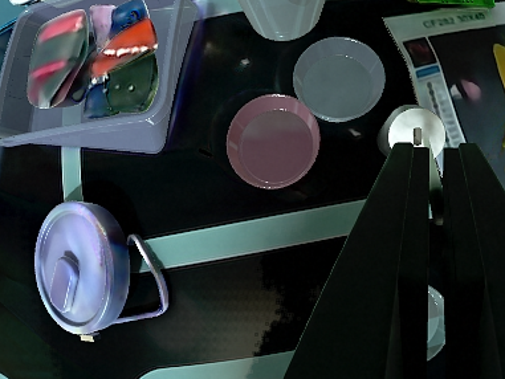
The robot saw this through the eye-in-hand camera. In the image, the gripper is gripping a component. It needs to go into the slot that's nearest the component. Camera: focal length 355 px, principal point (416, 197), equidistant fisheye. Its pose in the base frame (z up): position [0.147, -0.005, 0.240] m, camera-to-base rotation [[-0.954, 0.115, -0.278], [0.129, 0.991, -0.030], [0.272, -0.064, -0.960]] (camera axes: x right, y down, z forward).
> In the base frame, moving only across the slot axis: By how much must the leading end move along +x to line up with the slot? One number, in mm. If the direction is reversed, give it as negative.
4

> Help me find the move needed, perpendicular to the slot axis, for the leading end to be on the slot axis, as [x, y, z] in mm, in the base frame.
[3.8, -3.4, 0.5]

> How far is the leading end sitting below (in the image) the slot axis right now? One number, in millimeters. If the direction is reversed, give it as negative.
3

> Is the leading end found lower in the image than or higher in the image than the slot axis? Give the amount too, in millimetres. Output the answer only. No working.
lower, 3 mm

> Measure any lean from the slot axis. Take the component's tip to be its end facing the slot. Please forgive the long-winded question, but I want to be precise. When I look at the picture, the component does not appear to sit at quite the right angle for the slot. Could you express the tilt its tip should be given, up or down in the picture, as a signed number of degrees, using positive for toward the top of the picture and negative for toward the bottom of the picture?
+3°

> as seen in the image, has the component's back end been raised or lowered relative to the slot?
it's been raised.

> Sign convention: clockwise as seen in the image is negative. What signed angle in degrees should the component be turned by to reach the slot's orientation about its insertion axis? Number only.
-10

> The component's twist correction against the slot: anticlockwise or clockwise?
The twist correction is clockwise.

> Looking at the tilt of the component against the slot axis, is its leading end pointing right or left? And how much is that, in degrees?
right, 7°

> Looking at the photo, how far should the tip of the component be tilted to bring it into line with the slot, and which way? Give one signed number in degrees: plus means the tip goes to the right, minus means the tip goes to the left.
-7°

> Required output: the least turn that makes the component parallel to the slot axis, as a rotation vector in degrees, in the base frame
[-3, -6, 3]

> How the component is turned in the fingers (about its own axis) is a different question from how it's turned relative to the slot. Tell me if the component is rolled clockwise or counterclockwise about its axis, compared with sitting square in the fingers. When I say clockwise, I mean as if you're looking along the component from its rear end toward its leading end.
counterclockwise

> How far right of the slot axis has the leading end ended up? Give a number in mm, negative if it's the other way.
4

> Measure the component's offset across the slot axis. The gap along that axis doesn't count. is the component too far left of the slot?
no

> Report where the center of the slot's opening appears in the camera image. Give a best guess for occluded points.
(417, 136)

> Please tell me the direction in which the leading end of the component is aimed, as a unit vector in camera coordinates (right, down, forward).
[0.01, -0.25, 0.97]

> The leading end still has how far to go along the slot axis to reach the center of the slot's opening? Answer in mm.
Hard to tell when looking along the axis: roughly 0 to 11 mm. A side view would help.

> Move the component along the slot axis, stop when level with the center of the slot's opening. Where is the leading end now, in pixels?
(424, 142)

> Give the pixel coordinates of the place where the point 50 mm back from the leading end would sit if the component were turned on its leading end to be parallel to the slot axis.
(446, 168)
